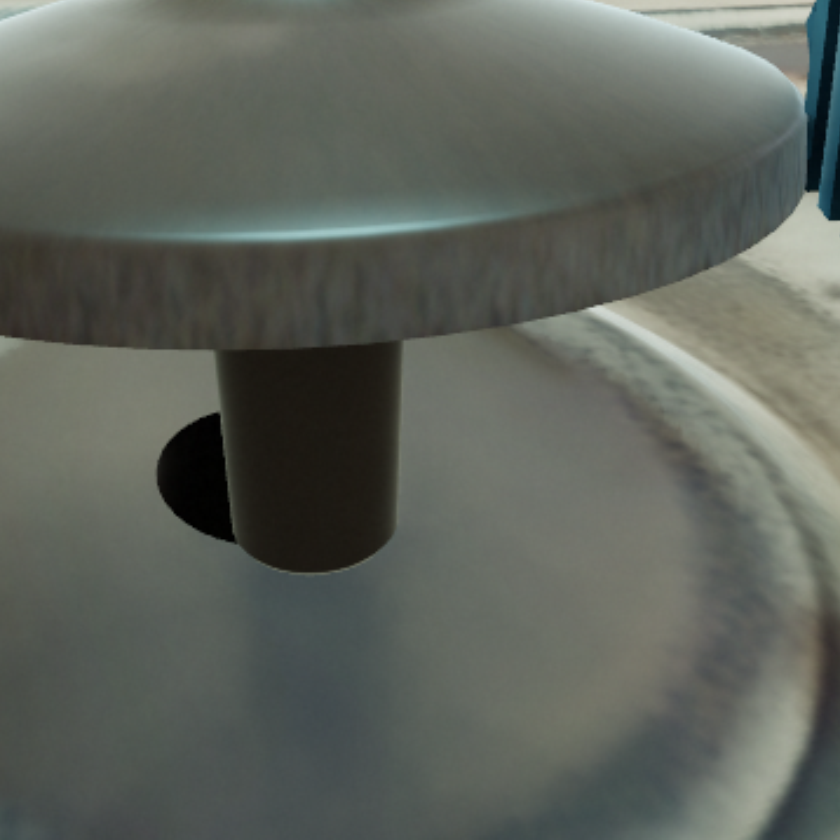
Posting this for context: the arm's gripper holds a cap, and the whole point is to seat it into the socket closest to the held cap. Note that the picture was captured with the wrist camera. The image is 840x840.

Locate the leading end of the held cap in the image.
[316, 529]

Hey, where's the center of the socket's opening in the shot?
[265, 470]

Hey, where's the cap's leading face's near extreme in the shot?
[312, 581]

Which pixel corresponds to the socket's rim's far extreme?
[273, 405]

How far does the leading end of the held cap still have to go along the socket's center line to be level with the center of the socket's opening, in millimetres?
3.1 mm

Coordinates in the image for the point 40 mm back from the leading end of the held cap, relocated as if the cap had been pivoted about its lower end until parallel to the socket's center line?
[353, 105]

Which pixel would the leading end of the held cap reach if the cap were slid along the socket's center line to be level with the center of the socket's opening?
[313, 558]

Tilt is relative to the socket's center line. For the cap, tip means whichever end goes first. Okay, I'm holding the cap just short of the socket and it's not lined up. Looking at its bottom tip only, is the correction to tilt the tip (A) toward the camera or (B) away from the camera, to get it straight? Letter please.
B

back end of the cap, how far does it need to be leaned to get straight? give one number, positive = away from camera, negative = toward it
-7°

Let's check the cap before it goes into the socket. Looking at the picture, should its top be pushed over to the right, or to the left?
Right

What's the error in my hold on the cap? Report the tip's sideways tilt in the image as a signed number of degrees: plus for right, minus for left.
7°

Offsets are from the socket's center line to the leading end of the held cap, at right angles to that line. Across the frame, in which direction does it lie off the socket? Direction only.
right

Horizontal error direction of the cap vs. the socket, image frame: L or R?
R

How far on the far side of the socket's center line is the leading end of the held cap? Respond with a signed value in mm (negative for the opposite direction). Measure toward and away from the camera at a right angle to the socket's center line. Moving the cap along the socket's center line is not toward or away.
-11.6

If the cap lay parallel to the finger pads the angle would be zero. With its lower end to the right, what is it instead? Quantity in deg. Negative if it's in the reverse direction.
0
